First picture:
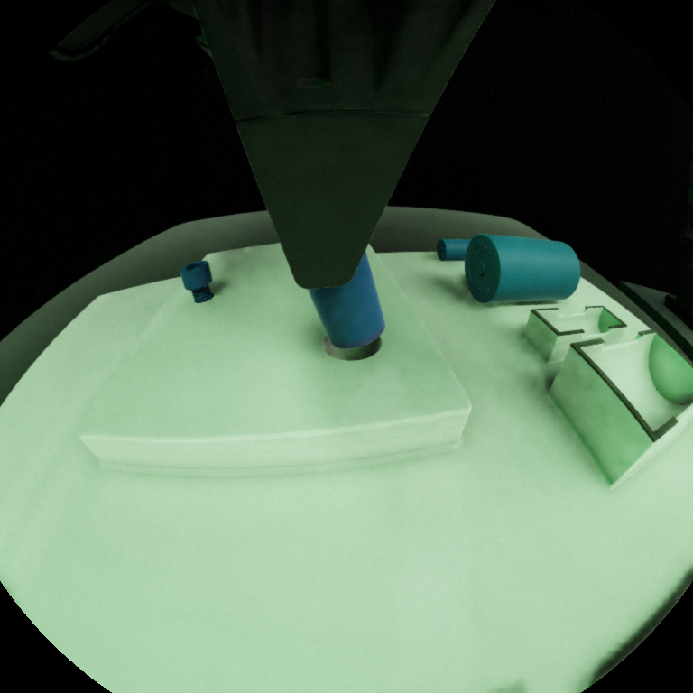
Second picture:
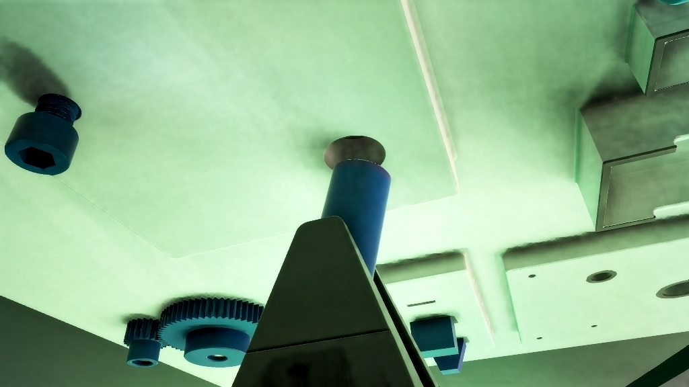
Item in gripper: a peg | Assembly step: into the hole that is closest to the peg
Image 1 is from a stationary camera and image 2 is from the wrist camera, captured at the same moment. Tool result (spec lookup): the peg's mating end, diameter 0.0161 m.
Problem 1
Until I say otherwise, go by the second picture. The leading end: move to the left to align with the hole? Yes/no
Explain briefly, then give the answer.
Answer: Leading end at (362, 175), hole at (354, 156)
Gap along the axis ≈ 5.2 mm
Pushed straight in, it lands at (361, 160)
Its miss has a component of 6.3 px to the right
Scale that way ≈ 3.63 px/mm
Offset = 6.3 / 3.63 = 1.7 mm
Final answer: Yes
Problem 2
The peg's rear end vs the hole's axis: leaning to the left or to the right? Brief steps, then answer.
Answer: Leading end at (362, 175)
10 mm back along its center line: (355, 206)
If it were straight, that would be at (364, 205)
The difference has a component of 9.1 px to the left
At about 3.84 px/mm, that's 9.1 / 3.84 = 2.4 mm
Its rear end leans asin(2.4 / 10) = 14° that way, so its leading end points to the right
Final answer: Left
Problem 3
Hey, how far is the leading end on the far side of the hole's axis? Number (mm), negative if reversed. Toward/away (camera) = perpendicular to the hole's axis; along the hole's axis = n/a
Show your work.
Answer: The second picture: leading end at (362, 175), hole at (354, 156)
The first picture: leading end at (356, 330), hole at (351, 341)
Let g be the gap along the axis, d the offset away from the second picture's camera, and s the offset to the right in the second picture
s ≈ 1.7 mm
In the second picture it looks 5.2 mm out along the axis: 0.77 g + 0.64 d - 0.01 s = 5.2
In the first picture it looks 3.0 mm out along the axis: 0.82 g - 0.57 d - 0.1 s = 3.0
Solving: g = 5.2 mm, d = 1.9 mm
Final answer: 1.9
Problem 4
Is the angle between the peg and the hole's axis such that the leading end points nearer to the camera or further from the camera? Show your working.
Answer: Leading end at (362, 175)
10 mm back along its center line: (355, 206)
If it were straight, that would be at (364, 205)
The difference has a component of 1.6 px further from the camera
At about 2.12 px/mm, that's 1.6 / 2.12 = 0.8 mm
Its rear end leans asin(0.8 / 10) = 5° that way, so its leading end points nearer to the camera
Final answer: Nearer
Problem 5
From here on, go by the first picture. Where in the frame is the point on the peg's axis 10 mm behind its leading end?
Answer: (346, 299)
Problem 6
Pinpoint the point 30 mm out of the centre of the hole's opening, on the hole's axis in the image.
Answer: (348, 238)
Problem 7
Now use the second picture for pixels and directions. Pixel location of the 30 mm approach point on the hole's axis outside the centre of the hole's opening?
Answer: (360, 253)
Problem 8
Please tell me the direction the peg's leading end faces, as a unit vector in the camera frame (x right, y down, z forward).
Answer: [0.20, -0.85, 0.49]
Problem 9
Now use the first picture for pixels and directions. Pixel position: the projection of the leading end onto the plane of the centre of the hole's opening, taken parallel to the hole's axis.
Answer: (357, 345)
